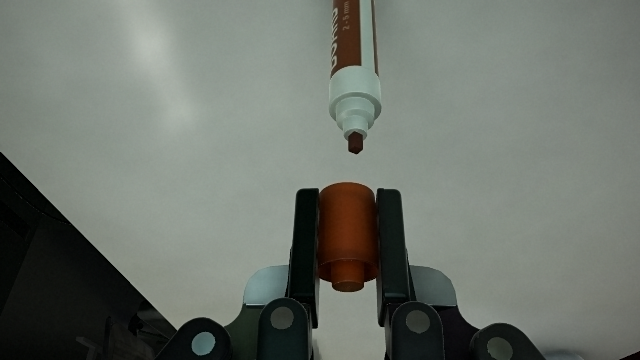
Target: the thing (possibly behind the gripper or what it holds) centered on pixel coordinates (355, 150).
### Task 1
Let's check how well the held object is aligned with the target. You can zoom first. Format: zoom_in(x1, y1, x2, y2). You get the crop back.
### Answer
zoom_in(260, 100, 440, 280)
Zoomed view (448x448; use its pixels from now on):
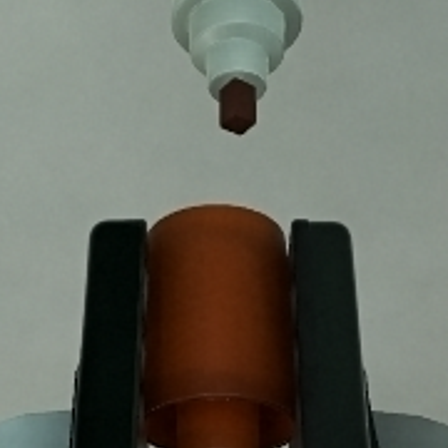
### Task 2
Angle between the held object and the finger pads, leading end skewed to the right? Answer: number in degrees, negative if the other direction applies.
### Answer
-1
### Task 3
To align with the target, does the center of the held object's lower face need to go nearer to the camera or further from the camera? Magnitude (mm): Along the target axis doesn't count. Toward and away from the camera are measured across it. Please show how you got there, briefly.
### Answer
Leading end at (215, 241), target at (238, 126)
Gap along the axis ≈ 11.1 mm
Pushed straight on, it lands at (215, 170)
Its miss has a component of 44.2 px further from the camera
Scale that way ≈ 4.46 px/mm
Offset = 44.2 / 4.46 = 9.9 mm
Final answer: 9.9 mm nearer
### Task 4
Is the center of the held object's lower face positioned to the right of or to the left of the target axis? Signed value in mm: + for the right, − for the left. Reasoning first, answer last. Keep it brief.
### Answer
Leading end at (215, 241), target at (238, 126)
Gap along the axis ≈ 11.1 mm
Pushed straight on, it lands at (215, 170)
Its miss has a component of 23.1 px to the left
Scale that way ≈ 7.63 px/mm
Offset = 23.1 / 7.63 = 3.0 mm
Final answer: -3.0
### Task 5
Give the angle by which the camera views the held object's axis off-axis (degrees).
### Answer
59
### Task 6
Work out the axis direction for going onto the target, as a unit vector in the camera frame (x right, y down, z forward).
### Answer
[0.03, -0.84, 0.55]
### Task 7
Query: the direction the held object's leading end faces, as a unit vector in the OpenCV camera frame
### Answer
[0.02, -0.84, 0.55]
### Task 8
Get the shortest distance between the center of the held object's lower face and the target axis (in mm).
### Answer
10.4
